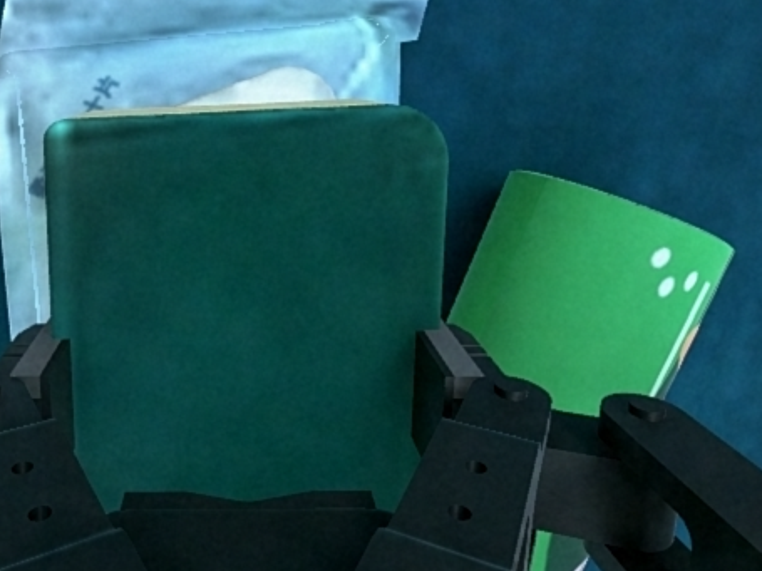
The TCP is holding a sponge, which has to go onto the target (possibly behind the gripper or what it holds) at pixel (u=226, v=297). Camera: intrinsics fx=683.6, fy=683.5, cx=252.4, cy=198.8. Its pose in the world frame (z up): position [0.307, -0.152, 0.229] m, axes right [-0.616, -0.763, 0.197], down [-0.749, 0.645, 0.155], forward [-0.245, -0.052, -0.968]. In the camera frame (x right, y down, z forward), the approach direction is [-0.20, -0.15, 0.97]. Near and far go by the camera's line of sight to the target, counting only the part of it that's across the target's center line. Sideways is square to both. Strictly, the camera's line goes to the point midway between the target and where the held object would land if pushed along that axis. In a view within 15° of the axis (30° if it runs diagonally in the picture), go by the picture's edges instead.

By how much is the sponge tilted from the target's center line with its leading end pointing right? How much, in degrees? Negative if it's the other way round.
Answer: 7
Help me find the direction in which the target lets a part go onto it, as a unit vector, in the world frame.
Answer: [0.00, 0.00, -1.00]
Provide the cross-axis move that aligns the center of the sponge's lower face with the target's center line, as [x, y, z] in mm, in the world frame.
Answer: [0.4, -0.1, 0.0]
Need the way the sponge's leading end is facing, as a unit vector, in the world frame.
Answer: [-0.07, -0.11, -0.99]
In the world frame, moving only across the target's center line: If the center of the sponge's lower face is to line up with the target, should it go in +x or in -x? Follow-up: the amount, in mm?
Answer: +x, 0.4 mm
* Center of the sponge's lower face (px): [238, 320]
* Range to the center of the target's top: 18.7 cm
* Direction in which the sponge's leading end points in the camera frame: [-0.07, -0.17, 0.98]
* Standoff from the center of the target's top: 18.2 mm
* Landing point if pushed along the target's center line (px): [226, 298]
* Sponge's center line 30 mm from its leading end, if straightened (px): [264, 368]
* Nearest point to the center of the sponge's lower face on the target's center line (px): [237, 319]
